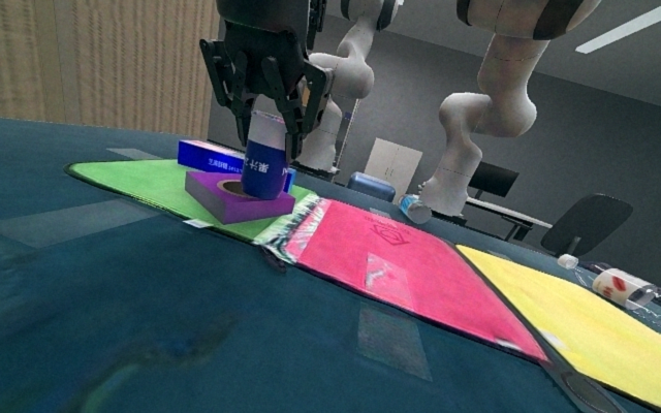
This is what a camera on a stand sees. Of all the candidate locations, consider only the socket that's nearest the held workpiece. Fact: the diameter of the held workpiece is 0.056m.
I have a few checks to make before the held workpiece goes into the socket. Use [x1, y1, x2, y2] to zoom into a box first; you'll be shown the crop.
[210, 80, 350, 220]
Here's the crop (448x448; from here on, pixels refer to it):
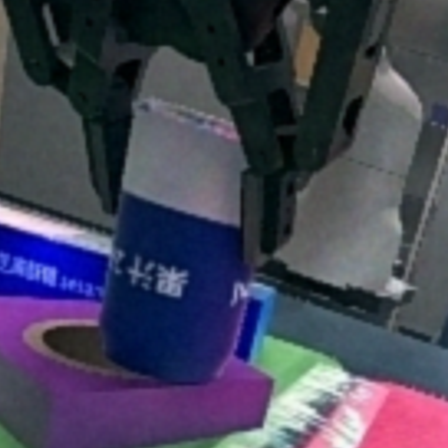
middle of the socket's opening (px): (117, 347)
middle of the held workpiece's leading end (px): (164, 361)
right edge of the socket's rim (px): (186, 361)
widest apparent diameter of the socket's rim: 146 px
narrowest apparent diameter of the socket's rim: 42 px
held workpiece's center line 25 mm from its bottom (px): (175, 305)
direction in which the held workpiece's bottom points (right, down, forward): [-0.29, 0.91, 0.29]
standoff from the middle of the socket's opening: 2.3 mm
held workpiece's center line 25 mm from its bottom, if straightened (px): (175, 305)
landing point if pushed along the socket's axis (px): (163, 365)
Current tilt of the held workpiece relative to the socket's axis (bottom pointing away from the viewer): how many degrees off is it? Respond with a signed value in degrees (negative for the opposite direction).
0
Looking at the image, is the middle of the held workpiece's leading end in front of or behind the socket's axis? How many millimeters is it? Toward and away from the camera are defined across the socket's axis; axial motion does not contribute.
Hard to tell from this view: somewhere between 30.0 mm in front and 10.0 mm in front. I'd look again from closer, or from another side.
